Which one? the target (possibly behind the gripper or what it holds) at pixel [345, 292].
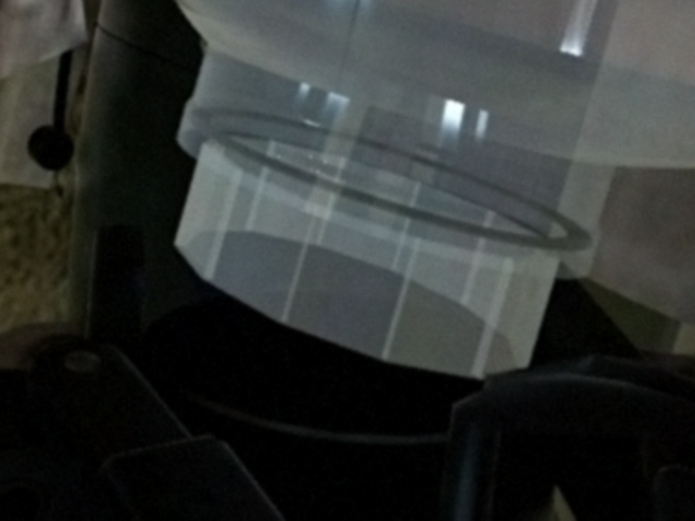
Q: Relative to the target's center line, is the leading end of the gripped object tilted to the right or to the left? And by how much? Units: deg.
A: left, 14°

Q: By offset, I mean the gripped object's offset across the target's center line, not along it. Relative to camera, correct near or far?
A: Far

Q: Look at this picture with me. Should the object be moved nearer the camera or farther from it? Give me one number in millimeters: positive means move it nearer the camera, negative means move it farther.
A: -2.5 mm
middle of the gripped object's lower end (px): (339, 353)
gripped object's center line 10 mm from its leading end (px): (337, 425)
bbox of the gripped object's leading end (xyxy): [136, 290, 558, 444]
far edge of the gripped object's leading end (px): (353, 293)
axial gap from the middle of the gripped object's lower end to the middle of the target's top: 7.5 mm
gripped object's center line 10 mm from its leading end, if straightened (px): (318, 422)
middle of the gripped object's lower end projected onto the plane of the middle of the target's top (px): (354, 300)
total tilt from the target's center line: 14°
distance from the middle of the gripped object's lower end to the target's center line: 2.9 mm
